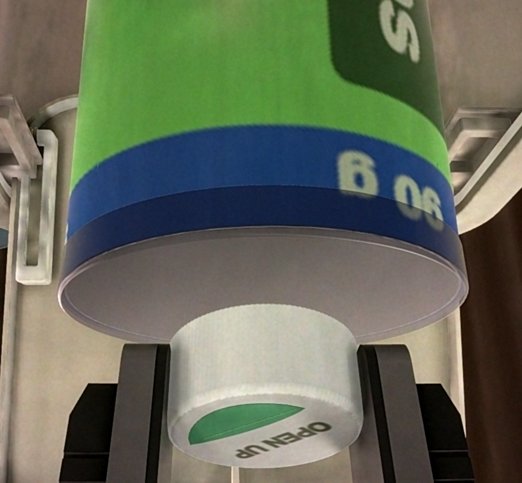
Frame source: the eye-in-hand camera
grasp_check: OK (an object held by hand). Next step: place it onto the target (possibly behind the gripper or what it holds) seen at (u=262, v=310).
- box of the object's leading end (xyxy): [167, 303, 356, 394]
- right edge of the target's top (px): [463, 306]
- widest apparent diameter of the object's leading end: 189 px
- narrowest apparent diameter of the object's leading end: 92 px
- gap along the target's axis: 7.4 mm
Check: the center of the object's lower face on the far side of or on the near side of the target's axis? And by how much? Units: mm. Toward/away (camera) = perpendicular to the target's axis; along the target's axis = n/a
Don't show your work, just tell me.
0.1 mm to the near side
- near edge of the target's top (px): [261, 234]
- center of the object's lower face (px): [262, 353]
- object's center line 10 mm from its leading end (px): [264, 410]
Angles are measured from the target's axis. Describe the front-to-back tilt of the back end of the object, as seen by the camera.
Leaning toward the camera
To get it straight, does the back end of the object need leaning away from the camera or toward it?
Away from the camera
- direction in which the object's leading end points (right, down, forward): [-0.02, -0.79, 0.61]
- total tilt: 16°
